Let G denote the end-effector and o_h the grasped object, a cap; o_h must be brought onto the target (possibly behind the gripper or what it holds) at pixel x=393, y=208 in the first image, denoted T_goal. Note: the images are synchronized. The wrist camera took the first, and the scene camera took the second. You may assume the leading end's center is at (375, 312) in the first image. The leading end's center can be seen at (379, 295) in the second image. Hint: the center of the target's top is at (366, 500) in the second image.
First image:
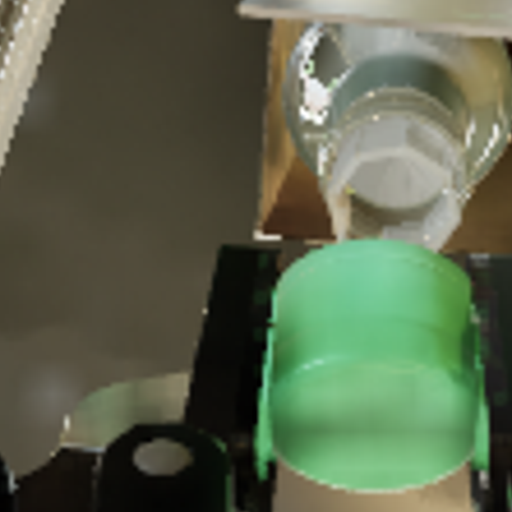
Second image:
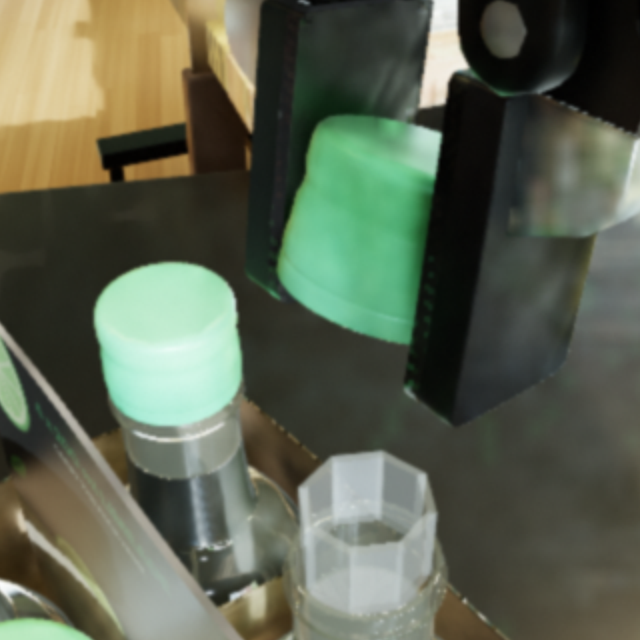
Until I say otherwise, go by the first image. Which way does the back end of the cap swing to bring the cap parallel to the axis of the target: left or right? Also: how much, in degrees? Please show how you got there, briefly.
Leading end at (375, 312)
10 mm back along its center line: (374, 374)
If it were straight, that would be at (373, 348)
The difference has a component of 2.7 px right
At about 8.92 px/mm, that's 2.7 / 8.92 = 0.3 mm
Its back end leans asin(0.3 / 10) = 2° that way, so its leading end points left
Final answer: 2° left

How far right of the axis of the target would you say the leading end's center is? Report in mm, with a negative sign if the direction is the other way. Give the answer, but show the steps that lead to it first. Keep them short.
Leading end at (375, 312), target at (393, 208)
Gap along the axis ≈ 38.4 mm
Pushed straight on, it lands at (383, 207)
Its miss has a component of 10.0 px left
Scale that way ≈ 6.65 px/mm
Offset = 10.0 / 6.65 = 1.5 mm
Final answer: -1.5

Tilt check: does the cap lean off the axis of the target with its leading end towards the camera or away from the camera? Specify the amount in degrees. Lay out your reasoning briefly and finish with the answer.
If it were straight, the cap would be seen about 25° from end-on
It's seen about 47° from end-on
Its back end leans 47 - 25 = 22° away from the camera, so its leading end points towards the camera
Final answer: 22° towards
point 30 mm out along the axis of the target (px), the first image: (389, 286)
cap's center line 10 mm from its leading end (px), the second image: (403, 218)
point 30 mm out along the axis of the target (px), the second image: (370, 343)
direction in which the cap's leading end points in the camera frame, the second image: [-0.25, 0.91, 0.32]
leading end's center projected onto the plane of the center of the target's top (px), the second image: (373, 506)
